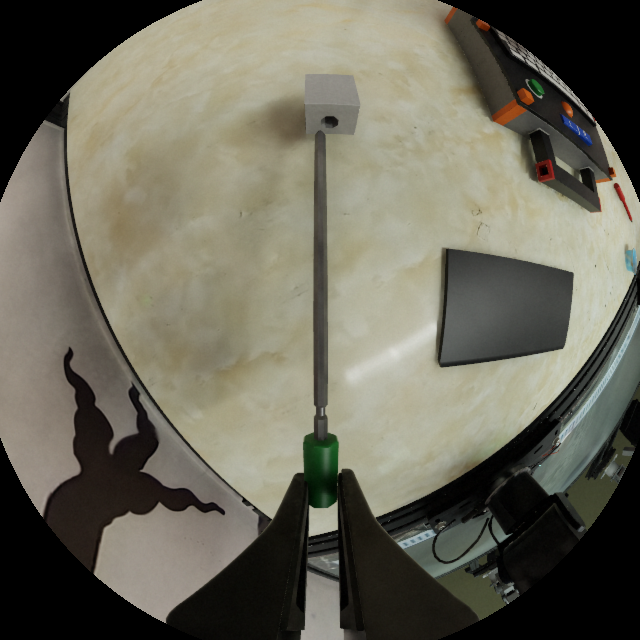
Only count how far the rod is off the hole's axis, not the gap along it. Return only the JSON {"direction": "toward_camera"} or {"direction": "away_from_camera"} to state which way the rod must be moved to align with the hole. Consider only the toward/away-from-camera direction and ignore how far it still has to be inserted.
{"direction": "toward_camera"}
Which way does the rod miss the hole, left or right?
left
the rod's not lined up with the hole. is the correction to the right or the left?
to the right
